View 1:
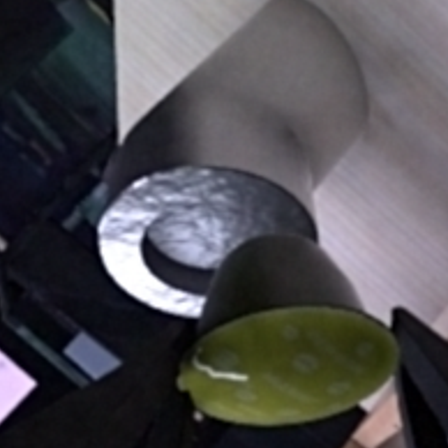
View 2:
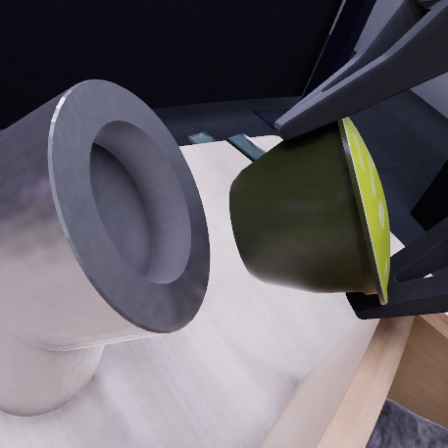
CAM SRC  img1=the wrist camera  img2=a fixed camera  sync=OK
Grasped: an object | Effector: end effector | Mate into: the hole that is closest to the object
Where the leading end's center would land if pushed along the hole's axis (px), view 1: [269, 222]
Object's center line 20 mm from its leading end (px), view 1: [281, 323]
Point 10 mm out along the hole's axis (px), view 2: [178, 187]
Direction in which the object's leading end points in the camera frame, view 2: [-0.83, 0.20, 0.51]
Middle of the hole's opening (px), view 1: [210, 254]
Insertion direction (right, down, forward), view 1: [-0.01, -0.76, 0.65]
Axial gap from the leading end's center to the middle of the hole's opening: 17.8 mm
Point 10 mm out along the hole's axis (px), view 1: [209, 278]
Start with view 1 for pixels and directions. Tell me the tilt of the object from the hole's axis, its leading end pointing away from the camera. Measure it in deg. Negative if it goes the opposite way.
0
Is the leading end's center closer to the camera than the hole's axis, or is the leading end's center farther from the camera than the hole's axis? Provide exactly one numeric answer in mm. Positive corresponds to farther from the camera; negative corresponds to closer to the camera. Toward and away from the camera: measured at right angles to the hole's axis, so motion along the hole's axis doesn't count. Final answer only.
-14.3
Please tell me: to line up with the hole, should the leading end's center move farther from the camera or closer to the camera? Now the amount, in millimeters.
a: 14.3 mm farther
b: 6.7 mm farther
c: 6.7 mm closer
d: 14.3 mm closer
a
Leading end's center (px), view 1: [272, 266]
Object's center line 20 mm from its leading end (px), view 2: [314, 213]
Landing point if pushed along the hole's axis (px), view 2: [192, 245]
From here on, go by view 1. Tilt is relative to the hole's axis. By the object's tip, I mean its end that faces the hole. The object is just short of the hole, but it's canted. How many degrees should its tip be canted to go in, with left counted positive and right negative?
-4°
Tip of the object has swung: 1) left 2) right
1
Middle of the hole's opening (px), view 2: [147, 199]
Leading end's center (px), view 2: [246, 229]
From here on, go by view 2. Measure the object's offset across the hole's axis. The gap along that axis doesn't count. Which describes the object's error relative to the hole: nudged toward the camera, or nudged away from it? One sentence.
It's nudged away from the camera.
